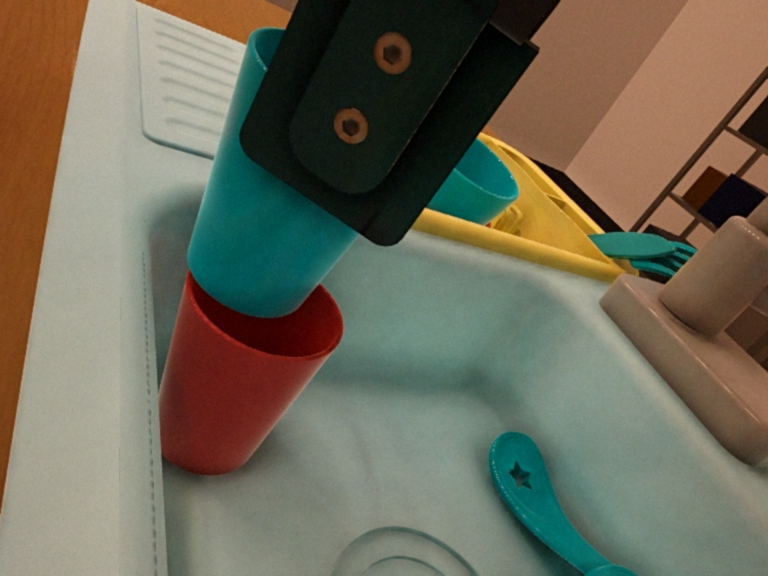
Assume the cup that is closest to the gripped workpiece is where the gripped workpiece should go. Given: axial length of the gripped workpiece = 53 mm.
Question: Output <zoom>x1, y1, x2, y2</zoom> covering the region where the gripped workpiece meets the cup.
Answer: <zoom>150, 110, 470, 430</zoom>
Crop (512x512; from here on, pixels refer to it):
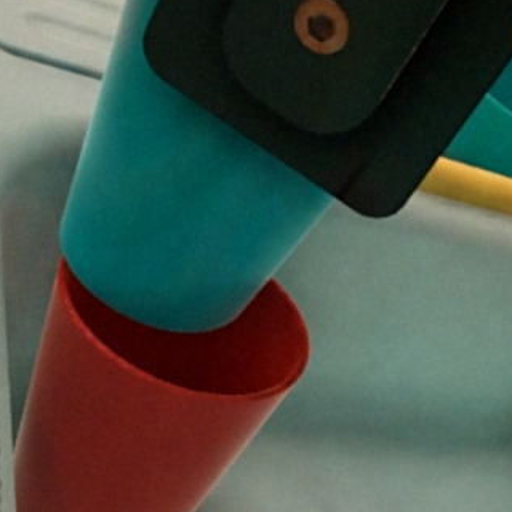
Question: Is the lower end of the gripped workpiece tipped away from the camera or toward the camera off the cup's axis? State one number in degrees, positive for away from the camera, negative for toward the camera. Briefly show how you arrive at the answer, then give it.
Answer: If it were straight, the gripped workpiece would be seen about 56° from end-on
It's seen about 52° from end-on
Its top leans 56 - 52 = 4° toward the camera, so its lower end points away from the camera
=> 4
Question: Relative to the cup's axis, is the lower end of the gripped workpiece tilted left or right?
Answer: Left
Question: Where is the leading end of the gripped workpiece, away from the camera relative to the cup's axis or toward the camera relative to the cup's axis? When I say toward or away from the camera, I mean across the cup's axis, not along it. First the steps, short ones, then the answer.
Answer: Lower end at x=158, y=258, cup at x=191, y=303
Gap along the axis ≈ 3.5 mm
Pushed straight in, it lands at x=150, y=275
Its miss has a component of 8.7 px away from the camera
Scale that way ≈ 3.63 px/mm
Offset = 8.7 / 3.63 = 2.4 mm
=> Away
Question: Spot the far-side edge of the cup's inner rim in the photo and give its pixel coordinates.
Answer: x=216, y=244
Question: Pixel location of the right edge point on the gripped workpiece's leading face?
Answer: x=246, y=303
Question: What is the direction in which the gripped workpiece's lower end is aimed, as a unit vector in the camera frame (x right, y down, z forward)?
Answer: [-0.50, 0.68, 0.53]
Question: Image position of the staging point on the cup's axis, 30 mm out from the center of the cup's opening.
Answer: x=267, y=148
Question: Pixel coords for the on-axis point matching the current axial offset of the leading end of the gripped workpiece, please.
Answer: x=199, y=286
